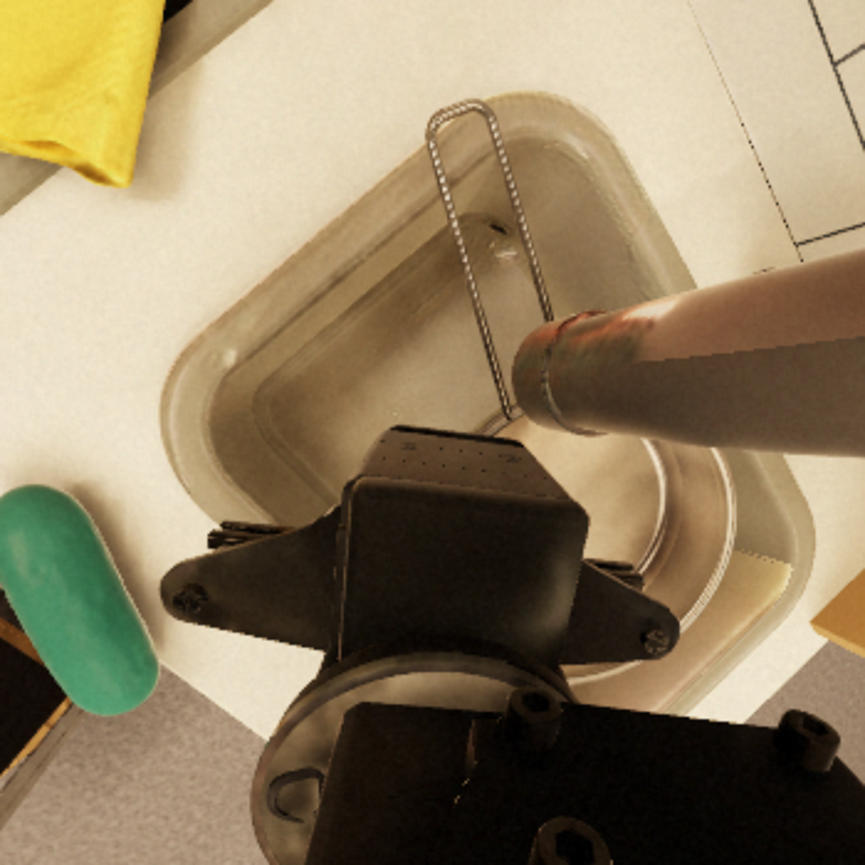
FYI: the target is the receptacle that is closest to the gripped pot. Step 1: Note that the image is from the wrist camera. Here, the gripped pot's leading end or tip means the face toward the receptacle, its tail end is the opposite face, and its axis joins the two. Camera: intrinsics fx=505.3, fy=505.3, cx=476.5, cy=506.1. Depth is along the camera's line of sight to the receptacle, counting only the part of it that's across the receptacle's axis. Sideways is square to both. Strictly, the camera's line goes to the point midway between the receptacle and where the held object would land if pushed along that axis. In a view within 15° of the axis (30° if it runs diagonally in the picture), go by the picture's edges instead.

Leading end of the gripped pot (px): (555, 516)
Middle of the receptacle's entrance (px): (565, 508)
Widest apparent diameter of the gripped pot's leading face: 244 px
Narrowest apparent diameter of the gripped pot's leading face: 215 px
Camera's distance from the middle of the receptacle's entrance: 19.5 cm
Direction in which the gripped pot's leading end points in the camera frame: [-0.18, -0.33, 0.93]
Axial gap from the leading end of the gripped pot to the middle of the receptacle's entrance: 12 mm
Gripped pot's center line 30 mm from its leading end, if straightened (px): (598, 540)
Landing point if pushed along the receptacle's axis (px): (541, 508)
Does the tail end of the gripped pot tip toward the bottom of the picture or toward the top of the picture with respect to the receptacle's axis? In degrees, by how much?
Down, 8 degrees
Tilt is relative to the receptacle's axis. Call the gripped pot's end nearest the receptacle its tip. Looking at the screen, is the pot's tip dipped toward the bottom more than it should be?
No
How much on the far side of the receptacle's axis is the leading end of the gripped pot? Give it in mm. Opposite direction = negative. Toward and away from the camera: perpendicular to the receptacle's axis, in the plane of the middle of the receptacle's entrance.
-9
